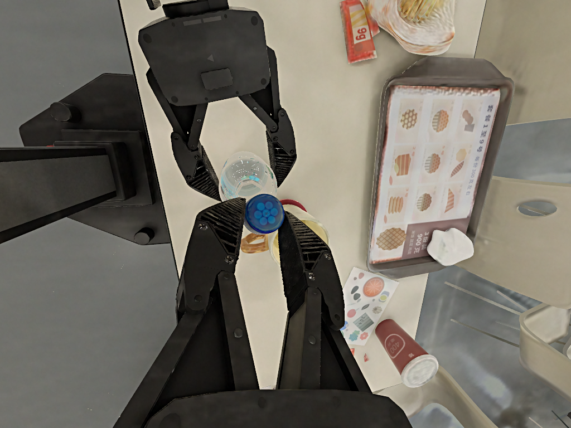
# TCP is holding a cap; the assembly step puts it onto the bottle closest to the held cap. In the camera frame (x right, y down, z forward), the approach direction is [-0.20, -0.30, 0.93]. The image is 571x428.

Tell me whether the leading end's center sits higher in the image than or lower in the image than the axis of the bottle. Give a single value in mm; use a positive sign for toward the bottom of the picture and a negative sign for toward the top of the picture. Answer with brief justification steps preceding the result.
Leading end at (260, 215), bottle at (250, 196)
Gap along the axis ≈ 19.8 mm
Pushed straight on, it lands at (258, 208)
Its miss has a component of 12.6 px toward the bottom of the picture
Scale that way ≈ 1.09 px/mm
Offset = 12.6 / 1.09 = 11.6 mm
Final answer: 11.6
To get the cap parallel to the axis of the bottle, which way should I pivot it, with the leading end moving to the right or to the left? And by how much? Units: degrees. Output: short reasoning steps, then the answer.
Leading end at (260, 215)
10 mm back along its center line: (263, 214)
If it were straight, that would be at (261, 219)
The difference has a component of 2.4 px to the right
At about 1.3 px/mm, that's 2.4 / 1.3 = 1.8 mm
Its back end leans asin(1.8 / 10) = 10° that way, so its leading end points to the left
Final answer: 10 deg right
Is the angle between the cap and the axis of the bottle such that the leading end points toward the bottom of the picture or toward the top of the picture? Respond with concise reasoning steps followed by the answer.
Leading end at (260, 215)
10 mm back along its center line: (263, 214)
If it were straight, that would be at (261, 219)
The difference has a component of 4.7 px toward the top of the picture
At about 1.23 px/mm, that's 4.7 / 1.23 = 3.8 mm
Its back end leans asin(3.8 / 10) = 22° that way, so its leading end points toward the bottom of the picture
Final answer: Down
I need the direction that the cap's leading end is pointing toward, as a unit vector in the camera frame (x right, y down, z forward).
[-0.36, 0.11, 0.93]
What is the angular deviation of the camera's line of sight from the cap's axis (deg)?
16
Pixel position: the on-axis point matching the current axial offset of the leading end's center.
(251, 202)
